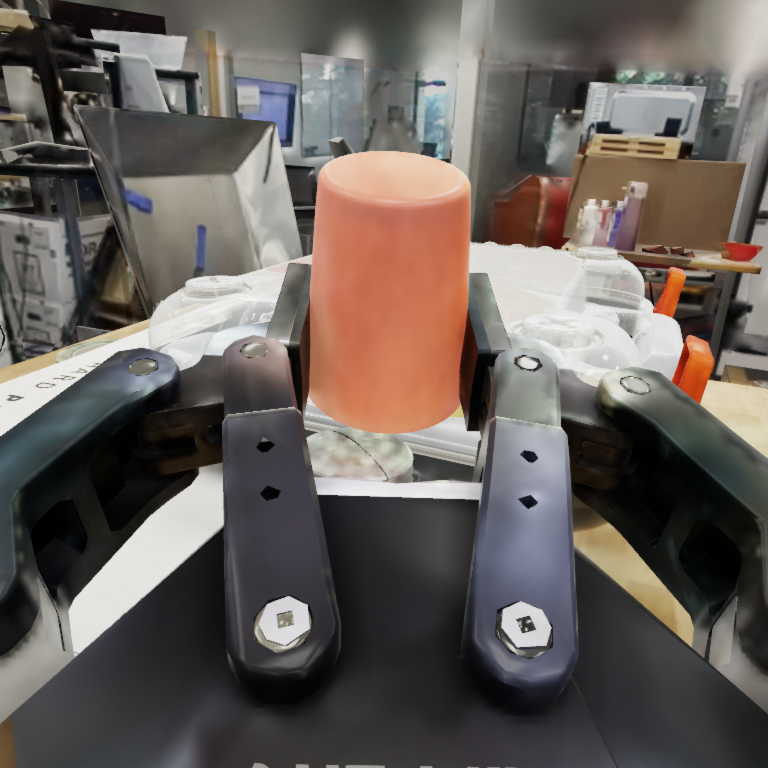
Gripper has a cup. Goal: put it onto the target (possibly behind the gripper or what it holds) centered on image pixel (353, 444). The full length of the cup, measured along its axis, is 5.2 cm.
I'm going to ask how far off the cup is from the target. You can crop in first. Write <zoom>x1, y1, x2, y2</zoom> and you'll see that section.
<zoom>150, 100, 560, 510</zoom>
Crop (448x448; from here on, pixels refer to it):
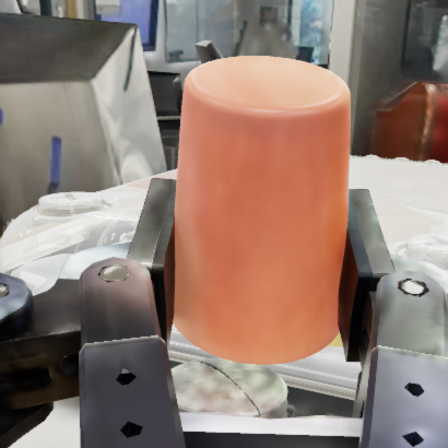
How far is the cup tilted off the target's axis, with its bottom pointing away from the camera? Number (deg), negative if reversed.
17
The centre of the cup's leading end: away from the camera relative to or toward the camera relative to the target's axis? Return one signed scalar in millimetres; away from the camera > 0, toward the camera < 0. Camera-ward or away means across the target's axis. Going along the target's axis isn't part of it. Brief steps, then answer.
Bottom at (256, 306), target at (222, 376)
Gap along the axis ≈ 15.8 mm
Pushed straight on, it lands at (253, 367)
Its miss has a component of 9.8 px away from the camera
Scale that way ≈ 1.94 px/mm
Offset = 9.8 / 1.94 = 5.1 mm
Final answer: 5.1
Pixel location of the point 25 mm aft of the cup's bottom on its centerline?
(260, 211)
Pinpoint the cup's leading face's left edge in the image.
(167, 303)
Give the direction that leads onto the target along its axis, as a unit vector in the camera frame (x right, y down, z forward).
[-0.04, 0.93, 0.37]
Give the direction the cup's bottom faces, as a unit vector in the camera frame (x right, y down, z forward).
[-0.04, 0.78, 0.62]
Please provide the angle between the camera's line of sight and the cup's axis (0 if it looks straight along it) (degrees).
52
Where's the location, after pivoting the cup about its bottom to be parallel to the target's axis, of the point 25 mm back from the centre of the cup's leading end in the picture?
(260, 199)
